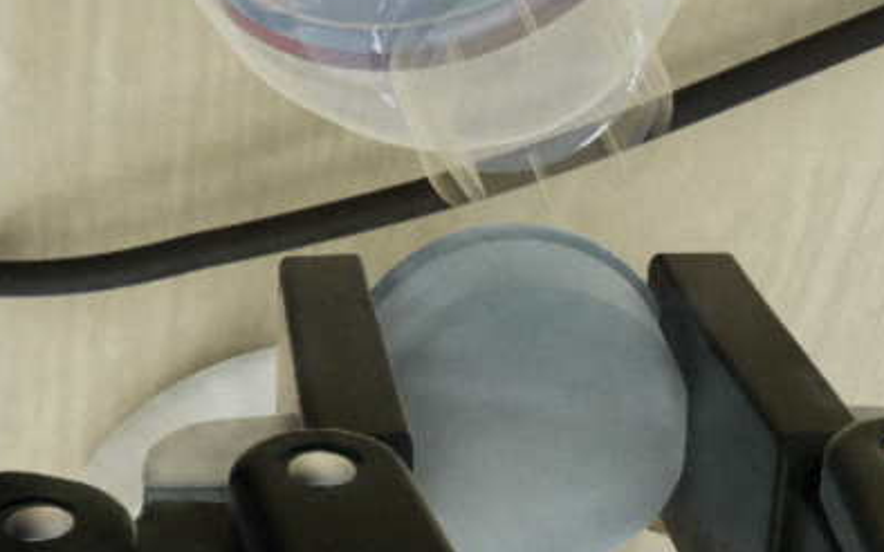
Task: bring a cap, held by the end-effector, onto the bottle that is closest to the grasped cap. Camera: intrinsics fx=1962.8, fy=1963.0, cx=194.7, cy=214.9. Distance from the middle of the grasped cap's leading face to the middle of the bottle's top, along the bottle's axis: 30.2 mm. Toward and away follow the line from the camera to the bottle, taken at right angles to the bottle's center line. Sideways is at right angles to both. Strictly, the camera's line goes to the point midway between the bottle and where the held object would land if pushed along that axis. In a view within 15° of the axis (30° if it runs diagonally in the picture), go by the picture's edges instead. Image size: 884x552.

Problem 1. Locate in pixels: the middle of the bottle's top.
(548,131)
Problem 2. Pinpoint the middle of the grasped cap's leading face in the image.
(503,377)
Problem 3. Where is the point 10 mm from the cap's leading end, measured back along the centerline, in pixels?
(524,431)
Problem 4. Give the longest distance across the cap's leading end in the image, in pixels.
338 px
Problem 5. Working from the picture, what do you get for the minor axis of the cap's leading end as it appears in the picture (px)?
298 px
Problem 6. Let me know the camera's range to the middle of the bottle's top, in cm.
19.6 cm
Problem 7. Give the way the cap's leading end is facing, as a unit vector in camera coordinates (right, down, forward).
[-0.02, -0.37, 0.93]
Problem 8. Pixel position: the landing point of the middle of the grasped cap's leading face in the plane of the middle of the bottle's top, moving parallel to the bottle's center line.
(424,155)
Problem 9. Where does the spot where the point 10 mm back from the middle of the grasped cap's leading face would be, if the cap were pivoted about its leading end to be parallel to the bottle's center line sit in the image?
(534,464)
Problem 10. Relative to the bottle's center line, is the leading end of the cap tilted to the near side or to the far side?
Far side
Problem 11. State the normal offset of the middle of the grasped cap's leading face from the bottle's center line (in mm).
12 mm
